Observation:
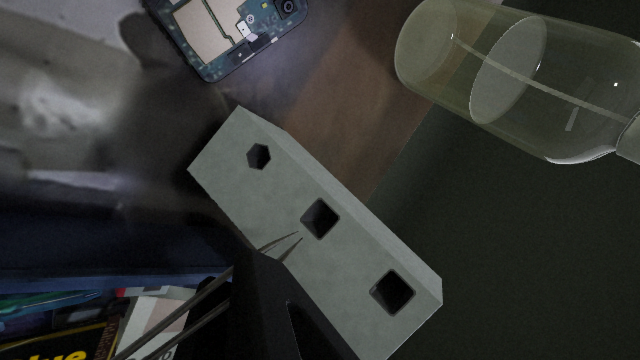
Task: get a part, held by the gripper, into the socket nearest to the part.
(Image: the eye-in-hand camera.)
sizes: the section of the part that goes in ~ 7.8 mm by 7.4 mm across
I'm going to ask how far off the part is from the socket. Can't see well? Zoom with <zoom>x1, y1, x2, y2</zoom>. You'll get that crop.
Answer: <zoom>260, 190, 360, 290</zoom>
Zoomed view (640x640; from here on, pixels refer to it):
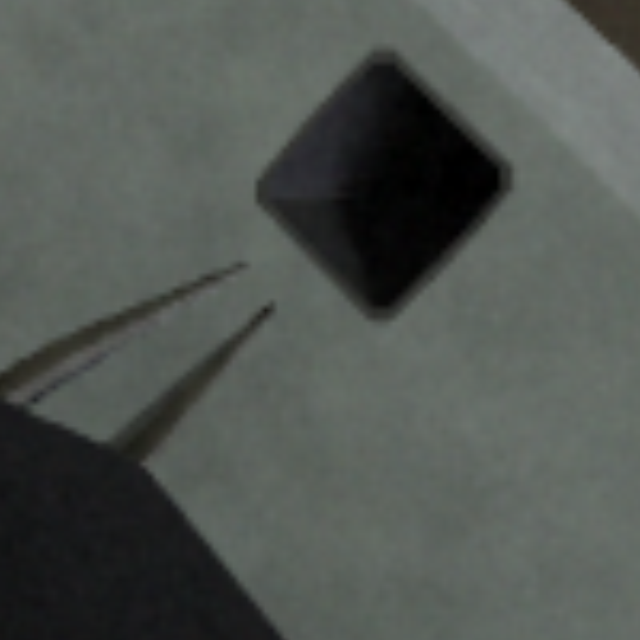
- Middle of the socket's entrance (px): (382, 184)
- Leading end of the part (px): (258, 285)
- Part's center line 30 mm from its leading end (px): (101, 402)
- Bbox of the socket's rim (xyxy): [257, 50, 511, 320]
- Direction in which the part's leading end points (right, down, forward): [0.20, -0.03, 0.98]
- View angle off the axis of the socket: 19°
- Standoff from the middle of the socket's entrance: 19.8 mm
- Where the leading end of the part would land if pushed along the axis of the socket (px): (363, 272)
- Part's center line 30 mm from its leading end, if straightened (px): (29, 315)

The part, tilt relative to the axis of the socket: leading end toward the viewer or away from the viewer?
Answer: Away

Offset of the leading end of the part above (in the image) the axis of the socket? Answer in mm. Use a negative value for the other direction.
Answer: -5.9

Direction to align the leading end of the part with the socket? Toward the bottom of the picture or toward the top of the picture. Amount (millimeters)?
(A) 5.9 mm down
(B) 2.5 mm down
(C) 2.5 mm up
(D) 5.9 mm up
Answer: D

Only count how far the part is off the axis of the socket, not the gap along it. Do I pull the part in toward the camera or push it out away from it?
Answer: Pull it in toward the camera, 1.8 mm.

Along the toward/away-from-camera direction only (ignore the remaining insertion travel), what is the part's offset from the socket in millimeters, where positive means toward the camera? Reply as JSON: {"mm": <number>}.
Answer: {"mm": -1.8}

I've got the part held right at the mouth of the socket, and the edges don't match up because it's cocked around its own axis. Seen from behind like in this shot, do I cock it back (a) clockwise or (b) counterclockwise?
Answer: b

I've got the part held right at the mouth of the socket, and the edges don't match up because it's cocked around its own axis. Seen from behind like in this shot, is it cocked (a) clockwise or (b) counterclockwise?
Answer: a

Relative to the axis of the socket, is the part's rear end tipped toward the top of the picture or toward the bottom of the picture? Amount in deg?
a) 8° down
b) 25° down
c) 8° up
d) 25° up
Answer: a

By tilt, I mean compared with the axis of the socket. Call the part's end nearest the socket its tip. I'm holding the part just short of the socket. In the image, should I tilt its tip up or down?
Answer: Down
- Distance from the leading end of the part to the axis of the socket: 6.2 mm
